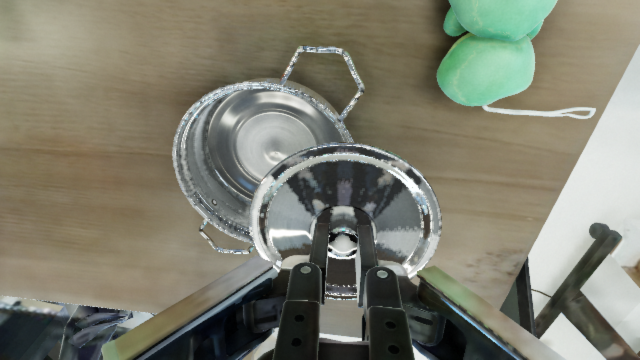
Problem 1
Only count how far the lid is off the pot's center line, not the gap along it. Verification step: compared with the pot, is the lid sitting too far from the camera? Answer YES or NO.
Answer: YES

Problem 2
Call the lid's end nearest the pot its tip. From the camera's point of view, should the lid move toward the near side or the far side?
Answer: Toward the near side.

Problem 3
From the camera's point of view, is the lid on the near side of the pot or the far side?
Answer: The far side.

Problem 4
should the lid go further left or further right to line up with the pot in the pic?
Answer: further left

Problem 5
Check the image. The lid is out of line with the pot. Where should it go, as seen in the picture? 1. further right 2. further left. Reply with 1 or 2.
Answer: 2

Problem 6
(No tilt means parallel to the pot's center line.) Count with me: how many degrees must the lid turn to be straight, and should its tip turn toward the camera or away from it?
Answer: 3 degrees, toward the camera.

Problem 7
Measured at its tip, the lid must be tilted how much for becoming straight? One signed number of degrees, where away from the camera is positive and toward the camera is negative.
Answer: -3°
